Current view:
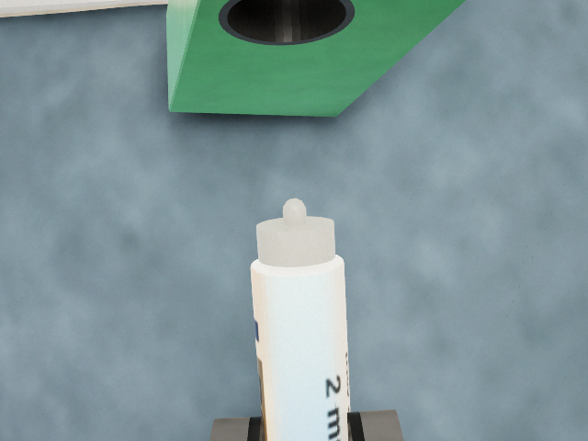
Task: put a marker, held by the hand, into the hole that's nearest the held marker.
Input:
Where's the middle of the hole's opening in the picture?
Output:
[286, 17]
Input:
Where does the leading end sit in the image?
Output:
[293, 198]
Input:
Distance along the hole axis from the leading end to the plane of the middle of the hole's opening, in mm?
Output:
28.8 mm
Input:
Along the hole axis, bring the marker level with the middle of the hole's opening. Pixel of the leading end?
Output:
[283, 1]
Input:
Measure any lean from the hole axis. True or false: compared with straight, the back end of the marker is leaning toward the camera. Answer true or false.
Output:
false
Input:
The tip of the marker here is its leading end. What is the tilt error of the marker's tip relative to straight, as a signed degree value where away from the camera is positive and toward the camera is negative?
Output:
-19°
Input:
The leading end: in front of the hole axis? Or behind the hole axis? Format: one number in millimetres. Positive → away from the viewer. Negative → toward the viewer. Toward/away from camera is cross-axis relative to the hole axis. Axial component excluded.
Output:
-5.4
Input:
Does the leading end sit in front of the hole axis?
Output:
yes
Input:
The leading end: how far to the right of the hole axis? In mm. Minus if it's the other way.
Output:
-0.4
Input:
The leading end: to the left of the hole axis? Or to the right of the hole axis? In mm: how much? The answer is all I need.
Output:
left, 0.4 mm
